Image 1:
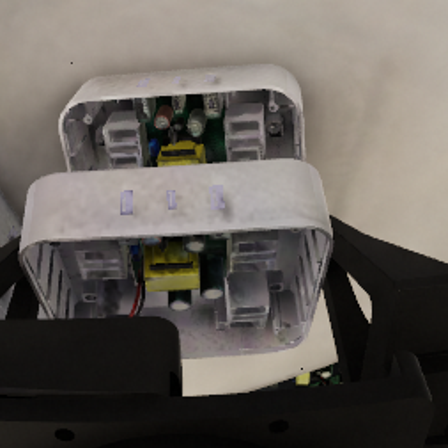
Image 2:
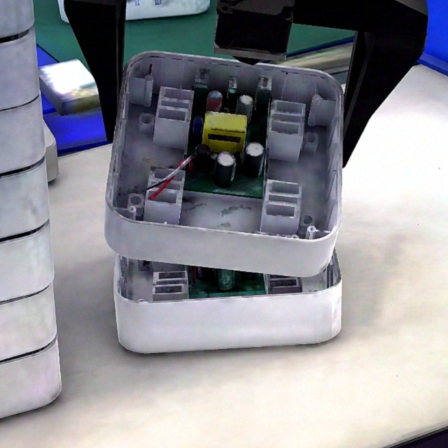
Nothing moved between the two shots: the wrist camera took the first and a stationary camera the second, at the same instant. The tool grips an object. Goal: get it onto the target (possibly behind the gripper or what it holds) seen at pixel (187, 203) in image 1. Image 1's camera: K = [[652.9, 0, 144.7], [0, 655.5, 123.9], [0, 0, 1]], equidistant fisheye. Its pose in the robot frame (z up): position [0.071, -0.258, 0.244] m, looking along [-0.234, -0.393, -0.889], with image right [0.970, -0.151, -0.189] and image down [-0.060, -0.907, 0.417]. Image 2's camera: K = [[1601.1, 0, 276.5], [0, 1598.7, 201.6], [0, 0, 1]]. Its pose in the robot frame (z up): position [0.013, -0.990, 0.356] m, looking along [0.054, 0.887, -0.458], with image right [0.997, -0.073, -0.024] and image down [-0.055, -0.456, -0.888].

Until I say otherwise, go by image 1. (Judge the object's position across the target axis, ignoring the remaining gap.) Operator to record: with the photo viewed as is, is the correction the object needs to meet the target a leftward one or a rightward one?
Leftward
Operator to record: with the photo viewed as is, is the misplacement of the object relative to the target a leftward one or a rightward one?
Rightward
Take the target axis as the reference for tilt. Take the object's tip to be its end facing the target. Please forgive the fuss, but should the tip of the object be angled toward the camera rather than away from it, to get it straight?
No
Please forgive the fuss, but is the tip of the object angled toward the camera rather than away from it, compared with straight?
Yes
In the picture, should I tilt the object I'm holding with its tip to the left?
No
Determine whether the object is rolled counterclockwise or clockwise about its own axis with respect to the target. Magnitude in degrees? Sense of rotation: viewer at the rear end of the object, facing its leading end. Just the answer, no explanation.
clockwise, 6 degrees
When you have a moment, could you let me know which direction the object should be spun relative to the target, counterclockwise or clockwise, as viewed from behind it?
Counterclockwise
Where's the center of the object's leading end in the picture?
[179, 246]
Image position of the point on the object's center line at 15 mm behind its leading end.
[180, 284]
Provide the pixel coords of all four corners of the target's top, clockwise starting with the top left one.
[50, 99], [302, 81], [310, 294], [96, 296]
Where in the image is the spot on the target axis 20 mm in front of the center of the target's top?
[180, 231]
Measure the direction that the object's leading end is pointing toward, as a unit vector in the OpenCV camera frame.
[0.00, -0.74, 0.67]
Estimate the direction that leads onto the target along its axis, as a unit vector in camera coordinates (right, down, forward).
[0.19, -0.42, 0.89]
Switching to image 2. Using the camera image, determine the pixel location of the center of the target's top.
[224, 242]
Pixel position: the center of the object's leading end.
[223, 180]
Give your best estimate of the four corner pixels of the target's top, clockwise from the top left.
[115, 198], [323, 187], [346, 292], [111, 306]
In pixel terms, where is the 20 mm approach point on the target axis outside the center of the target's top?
[222, 201]
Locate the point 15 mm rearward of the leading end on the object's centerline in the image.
[227, 156]
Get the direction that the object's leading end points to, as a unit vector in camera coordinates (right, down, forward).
[-0.12, 0.62, 0.77]
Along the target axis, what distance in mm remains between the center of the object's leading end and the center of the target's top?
29.9 mm
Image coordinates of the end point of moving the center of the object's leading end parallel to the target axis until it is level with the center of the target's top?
[226, 242]
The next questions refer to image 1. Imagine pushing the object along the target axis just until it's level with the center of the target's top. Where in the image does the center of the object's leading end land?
[190, 202]
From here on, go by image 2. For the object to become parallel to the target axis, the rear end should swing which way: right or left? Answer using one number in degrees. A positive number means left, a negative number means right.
7
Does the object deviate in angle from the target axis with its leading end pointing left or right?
left
